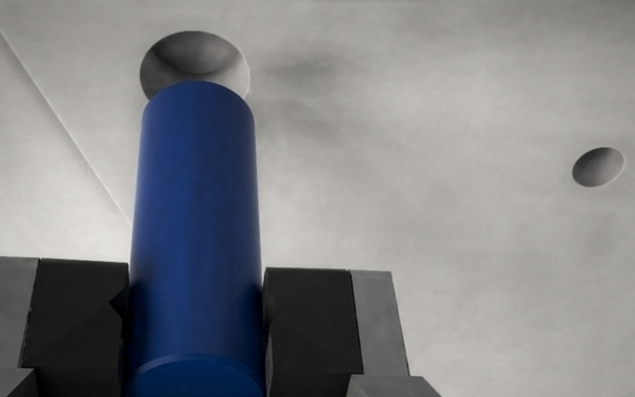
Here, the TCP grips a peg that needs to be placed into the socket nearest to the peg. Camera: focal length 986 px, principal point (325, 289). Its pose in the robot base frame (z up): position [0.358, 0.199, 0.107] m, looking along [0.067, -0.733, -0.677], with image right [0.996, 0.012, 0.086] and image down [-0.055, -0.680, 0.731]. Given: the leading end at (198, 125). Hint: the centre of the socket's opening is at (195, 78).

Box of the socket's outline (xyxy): [140, 31, 249, 122]
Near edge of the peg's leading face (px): (198, 78)
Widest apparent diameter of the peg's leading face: 114 px
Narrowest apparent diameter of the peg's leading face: 90 px
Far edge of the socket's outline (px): (195, 122)
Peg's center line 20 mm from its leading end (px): (196, 221)
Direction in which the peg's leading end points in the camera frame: [-0.08, -0.73, 0.68]
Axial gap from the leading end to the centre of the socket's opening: 16 mm
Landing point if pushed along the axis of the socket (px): (198, 60)
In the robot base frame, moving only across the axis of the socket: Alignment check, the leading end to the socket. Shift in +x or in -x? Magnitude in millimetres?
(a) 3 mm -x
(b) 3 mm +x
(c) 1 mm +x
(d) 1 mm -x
d
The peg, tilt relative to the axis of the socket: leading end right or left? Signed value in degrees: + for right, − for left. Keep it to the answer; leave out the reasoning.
0
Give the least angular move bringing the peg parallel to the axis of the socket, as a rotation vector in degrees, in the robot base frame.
[0, 0, 0]
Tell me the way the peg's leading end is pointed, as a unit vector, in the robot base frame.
[0.01, 0.00, -1.00]
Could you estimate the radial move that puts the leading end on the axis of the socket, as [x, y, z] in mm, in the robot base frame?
[-0.8, -3.2, 0.0]
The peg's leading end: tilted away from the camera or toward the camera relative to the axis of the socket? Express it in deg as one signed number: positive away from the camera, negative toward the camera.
0
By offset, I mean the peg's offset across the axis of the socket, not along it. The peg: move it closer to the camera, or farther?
Farther
